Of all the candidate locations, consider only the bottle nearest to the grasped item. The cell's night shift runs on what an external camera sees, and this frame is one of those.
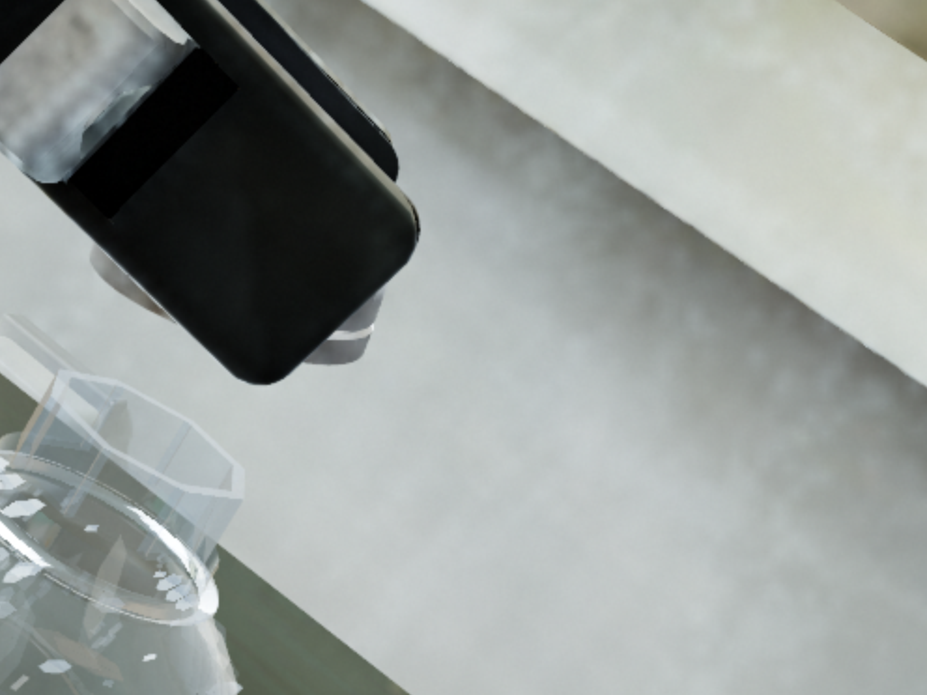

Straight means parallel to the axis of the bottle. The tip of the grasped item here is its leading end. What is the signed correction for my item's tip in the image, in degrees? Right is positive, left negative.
-11°
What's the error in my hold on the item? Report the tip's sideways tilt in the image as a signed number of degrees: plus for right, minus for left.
11°
